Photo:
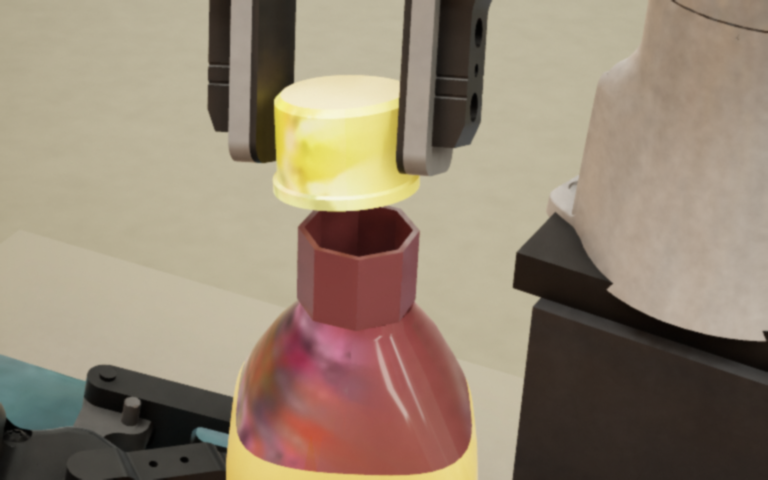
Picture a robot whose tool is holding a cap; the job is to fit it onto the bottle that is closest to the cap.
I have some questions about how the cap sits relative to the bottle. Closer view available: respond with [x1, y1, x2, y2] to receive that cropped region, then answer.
[230, 50, 490, 310]
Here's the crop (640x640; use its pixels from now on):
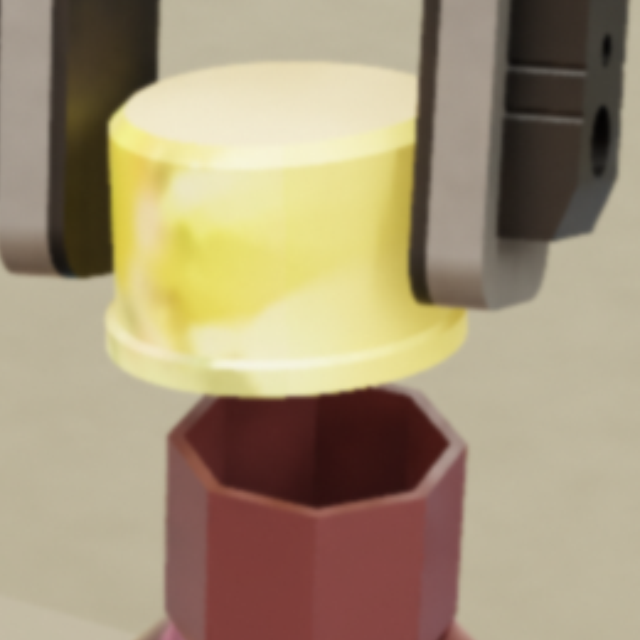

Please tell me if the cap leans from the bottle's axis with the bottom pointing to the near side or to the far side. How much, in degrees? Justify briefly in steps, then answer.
If it were straight, the cap would be seen about 61° from end-on
It's seen about 70° from end-on
Its top leans 70 - 61 = 9° to the far side, so its bottom points to the near side
Answer: Near side, 9 degrees

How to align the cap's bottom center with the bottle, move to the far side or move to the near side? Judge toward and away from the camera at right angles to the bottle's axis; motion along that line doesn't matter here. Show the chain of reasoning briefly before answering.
Bottom at (287, 339), bottle at (317, 438)
Gap along the axis ≈ 9.9 mm
Pushed straight on, it lands at (283, 432)
Its miss has a component of 4.8 px to the far side
Scale that way ≈ 5.45 px/mm
Offset = 4.8 / 5.45 = 0.9 mm
Answer: Near side

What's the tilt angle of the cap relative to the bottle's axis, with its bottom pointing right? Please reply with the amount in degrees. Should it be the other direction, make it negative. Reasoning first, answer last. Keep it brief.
Bottom at (287, 339)
20 mm back along its center line: (278, 129)
If it were straight, that would be at (294, 142)
The difference has a component of 16.9 px left
At about 11.2 px/mm, that's 16.9 / 11.2 = 1.5 mm
Its top leans asin(1.5 / 20) = 4° that way, so its bottom points right
Answer: 4

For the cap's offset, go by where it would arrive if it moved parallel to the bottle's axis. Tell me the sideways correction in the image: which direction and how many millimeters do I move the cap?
Right, 3.1 mm

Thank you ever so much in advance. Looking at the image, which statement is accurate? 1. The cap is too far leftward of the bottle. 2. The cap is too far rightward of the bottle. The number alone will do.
1

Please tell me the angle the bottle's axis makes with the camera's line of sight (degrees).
59 degrees

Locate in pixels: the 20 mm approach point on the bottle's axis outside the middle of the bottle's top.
(325, 247)

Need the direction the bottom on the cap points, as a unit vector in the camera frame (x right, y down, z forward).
[0.03, 0.92, 0.38]
